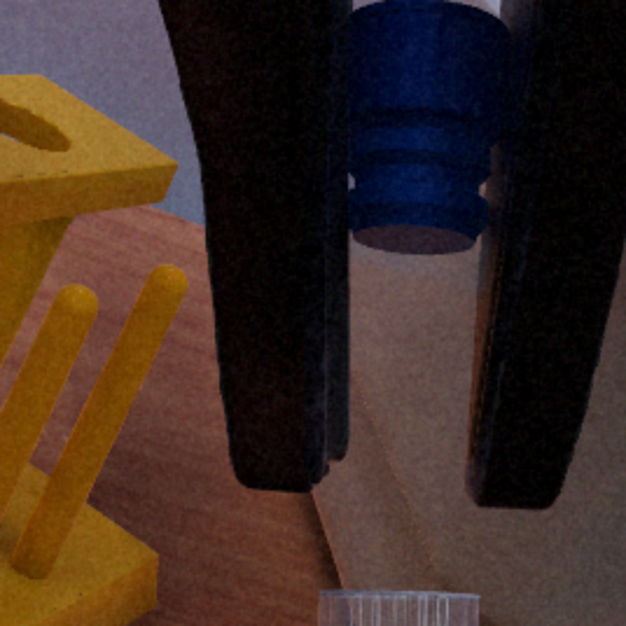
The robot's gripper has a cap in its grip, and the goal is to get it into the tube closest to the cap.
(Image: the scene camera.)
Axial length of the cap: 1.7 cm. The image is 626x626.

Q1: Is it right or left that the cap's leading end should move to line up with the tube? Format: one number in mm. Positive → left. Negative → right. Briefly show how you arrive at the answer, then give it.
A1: Leading end at (413, 240), tube at (399, 593)
Gap along the axis ≈ 26.1 mm
Pushed straight in, it lands at (403, 591)
Its miss has a component of 3.5 px right
Scale that way ≈ 13.59 px/mm
Offset = 3.5 / 13.59 = 0.3 mm
Final answer: 0.3

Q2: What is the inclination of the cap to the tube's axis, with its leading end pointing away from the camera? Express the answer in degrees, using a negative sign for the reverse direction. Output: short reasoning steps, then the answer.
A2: Leading end at (413, 240)
10 mm back along its center line: (421, 113)
If it were straight, that would be at (417, 113)
The difference has a component of 0.2 px toward the camera
At about 4.15 px/mm, that's 0.2 / 4.15 = 0.0 mm
Its tail end leans asin(0.0 / 10) = 0° that way
Final answer: 0

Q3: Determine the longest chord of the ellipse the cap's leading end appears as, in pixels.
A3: 145 px

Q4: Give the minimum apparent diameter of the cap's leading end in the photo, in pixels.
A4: 35 px

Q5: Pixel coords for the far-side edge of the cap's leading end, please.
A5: (413, 257)

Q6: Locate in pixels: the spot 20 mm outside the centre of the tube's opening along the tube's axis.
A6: (407, 331)

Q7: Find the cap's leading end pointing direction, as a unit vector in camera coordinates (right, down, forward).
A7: [-0.05, 0.98, -0.19]
